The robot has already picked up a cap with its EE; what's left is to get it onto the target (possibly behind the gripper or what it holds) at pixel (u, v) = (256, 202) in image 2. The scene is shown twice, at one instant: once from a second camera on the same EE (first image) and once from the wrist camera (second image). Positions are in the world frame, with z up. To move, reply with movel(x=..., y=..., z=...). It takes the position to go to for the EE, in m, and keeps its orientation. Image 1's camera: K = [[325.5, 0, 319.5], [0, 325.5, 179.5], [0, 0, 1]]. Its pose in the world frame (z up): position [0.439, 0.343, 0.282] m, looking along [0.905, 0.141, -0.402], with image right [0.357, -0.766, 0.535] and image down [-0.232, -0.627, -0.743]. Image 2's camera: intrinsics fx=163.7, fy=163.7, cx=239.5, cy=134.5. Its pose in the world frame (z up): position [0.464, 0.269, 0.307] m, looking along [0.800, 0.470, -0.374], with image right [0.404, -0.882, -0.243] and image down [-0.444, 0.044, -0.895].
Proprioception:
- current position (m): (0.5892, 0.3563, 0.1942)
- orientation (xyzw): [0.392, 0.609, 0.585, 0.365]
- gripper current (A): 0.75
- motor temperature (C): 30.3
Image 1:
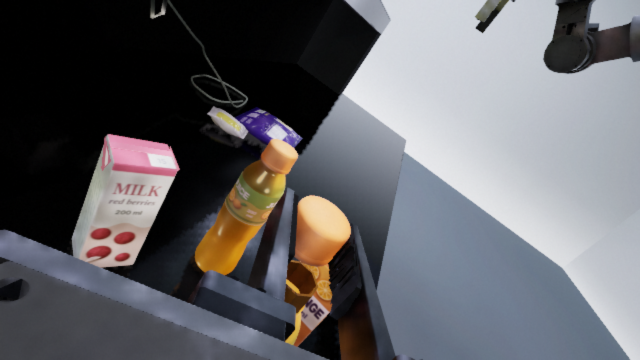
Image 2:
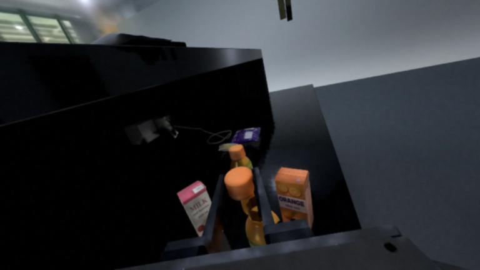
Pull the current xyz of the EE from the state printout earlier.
(0.5892, 0.3563, 0.1942)
